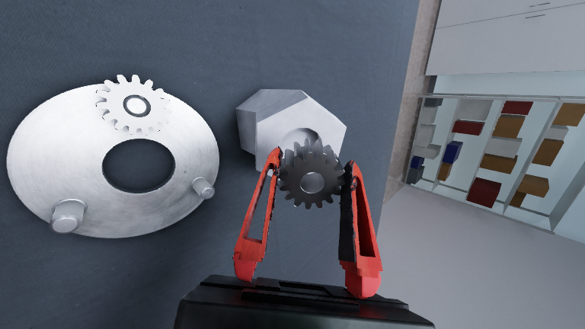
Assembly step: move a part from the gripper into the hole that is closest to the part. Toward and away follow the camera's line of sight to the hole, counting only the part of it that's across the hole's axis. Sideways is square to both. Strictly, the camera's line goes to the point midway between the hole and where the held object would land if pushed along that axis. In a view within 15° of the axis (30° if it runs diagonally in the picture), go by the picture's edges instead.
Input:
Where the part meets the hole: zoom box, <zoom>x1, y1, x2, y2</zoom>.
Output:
<zoom>240, 40, 400, 200</zoom>
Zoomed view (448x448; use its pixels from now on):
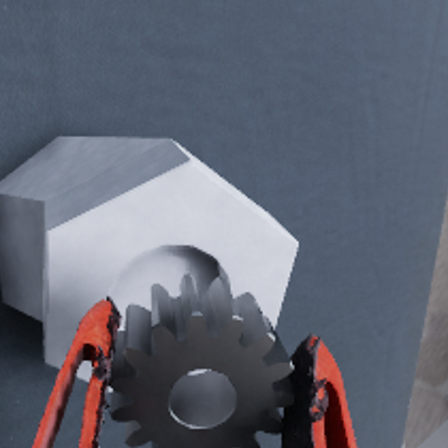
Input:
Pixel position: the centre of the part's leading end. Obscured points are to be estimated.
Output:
x=192, y=349
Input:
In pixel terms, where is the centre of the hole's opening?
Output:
x=169, y=304
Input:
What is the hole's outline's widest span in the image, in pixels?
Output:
129
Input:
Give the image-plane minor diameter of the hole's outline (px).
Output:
109
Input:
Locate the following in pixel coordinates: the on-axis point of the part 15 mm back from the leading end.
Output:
x=198, y=377
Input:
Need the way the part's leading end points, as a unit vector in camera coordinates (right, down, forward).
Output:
[-0.01, -0.45, 0.89]
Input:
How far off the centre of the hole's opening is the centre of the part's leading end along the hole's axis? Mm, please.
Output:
45 mm
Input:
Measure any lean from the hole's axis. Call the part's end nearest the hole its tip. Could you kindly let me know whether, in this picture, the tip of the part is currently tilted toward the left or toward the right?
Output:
The tip is tilted toward the right.
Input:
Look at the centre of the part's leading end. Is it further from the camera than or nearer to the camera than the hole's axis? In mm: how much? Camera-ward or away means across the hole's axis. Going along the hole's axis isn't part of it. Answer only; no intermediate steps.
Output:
12 mm nearer
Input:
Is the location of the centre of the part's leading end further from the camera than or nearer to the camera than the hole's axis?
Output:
nearer
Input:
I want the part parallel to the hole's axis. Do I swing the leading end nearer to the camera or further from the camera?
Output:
nearer
